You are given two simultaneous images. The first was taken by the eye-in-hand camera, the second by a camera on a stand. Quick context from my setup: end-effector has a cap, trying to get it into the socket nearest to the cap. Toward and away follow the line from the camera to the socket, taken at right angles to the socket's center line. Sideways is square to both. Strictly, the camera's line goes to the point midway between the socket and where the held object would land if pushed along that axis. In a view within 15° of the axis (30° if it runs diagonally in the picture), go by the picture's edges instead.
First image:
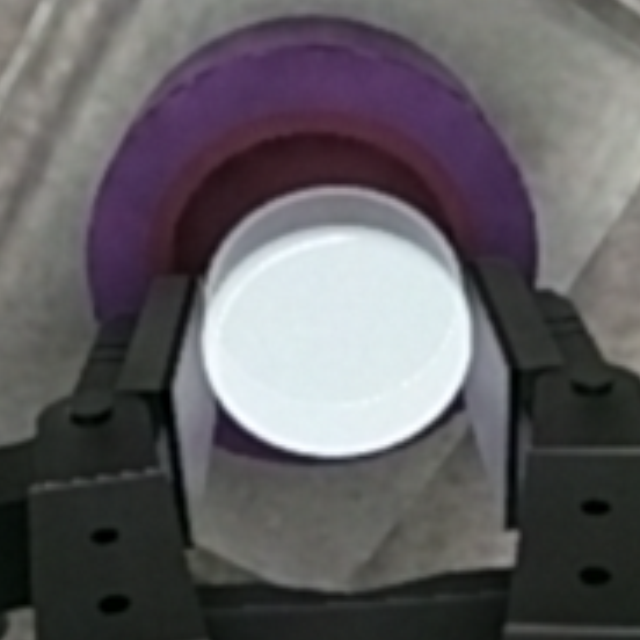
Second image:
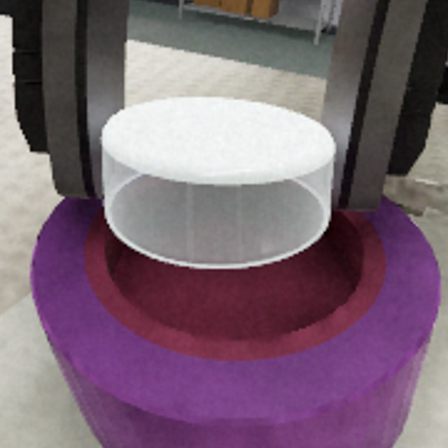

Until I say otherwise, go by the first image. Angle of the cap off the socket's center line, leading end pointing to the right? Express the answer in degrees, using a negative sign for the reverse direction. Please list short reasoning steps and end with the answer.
Leading end at [334, 304]
10 mm back along its center line: [337, 340]
If it were straight, that would be at [336, 333]
The difference has a component of 0.1 px to the right
At about 7.29 px/mm, that's 0.1 / 7.29 = 0.0 mm
Its tail end leans asin(0.0 / 10) = 0° that way
Answer: 0
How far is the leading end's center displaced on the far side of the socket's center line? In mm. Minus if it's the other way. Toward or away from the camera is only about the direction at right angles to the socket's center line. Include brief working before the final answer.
The first image: leading end at [334, 304], socket at [312, 272]
The second image: leading end at [217, 204], socket at [234, 238]
Let g be the gap along the axis, d the offset away from the first image's camera, and s the offset to the right in the first image
s ≈ 2.8 mm
In the first image it looks 4.7 mm out along the axis: 0.38 g + 0.93 d - 0.02 s = 4.7
In the second image it looks 5.4 mm out along the axis: 0.8 g + 0.59 d - 0.01 s = 5.4
Solving: g = 4.3 mm, d = 3.4 mm
Answer: 3.4
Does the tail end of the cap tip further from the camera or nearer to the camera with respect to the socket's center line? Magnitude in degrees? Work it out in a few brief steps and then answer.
If it were straight, the cap would be seen about 24° from end-on
It's seen about 30° from end-on
Its tail end leans 30 - 24 = 6° further from the camera, so its leading end points nearer to the camera
Answer: further, 6 degrees
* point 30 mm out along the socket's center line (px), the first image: [316, 364]
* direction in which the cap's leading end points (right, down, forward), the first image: [-0.01, -0.38, 0.92]
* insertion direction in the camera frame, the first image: [0.00, -0.28, 0.96]
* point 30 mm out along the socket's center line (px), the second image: [244, 52]
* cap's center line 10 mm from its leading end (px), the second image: [218, 144]
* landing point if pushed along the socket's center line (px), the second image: [217, 225]
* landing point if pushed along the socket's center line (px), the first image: [333, 292]
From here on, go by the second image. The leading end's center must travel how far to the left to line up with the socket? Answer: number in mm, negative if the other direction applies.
-2.8
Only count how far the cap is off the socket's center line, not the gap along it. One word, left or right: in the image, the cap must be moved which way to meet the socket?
right
